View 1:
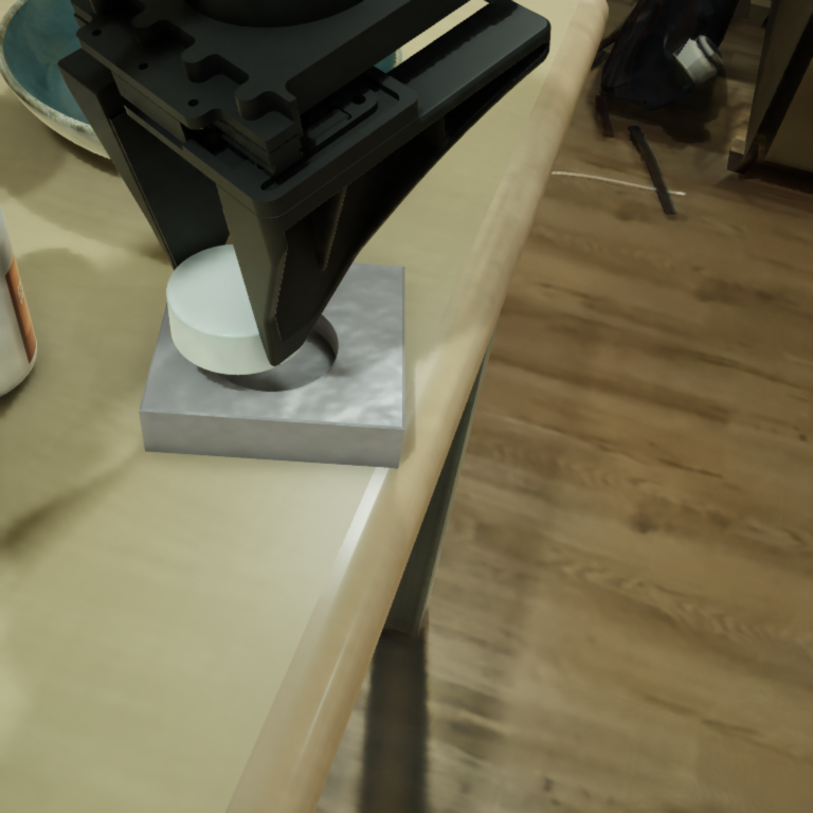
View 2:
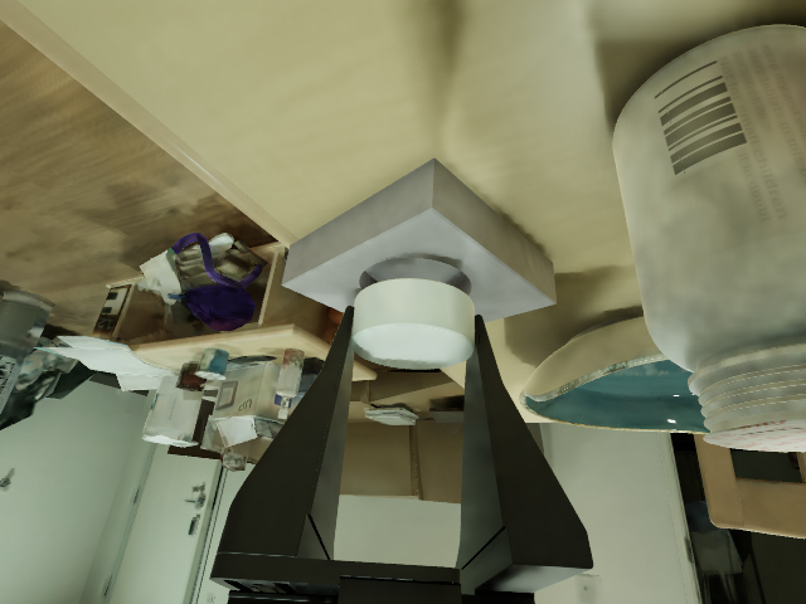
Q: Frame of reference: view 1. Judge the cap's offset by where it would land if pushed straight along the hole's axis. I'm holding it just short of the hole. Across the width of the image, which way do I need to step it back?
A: To the right.

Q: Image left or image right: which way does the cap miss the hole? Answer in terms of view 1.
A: Image left

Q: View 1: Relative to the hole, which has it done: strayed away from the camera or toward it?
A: toward

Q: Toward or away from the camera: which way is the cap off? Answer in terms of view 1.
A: Toward the camera

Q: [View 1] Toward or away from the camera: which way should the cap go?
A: Away from the camera
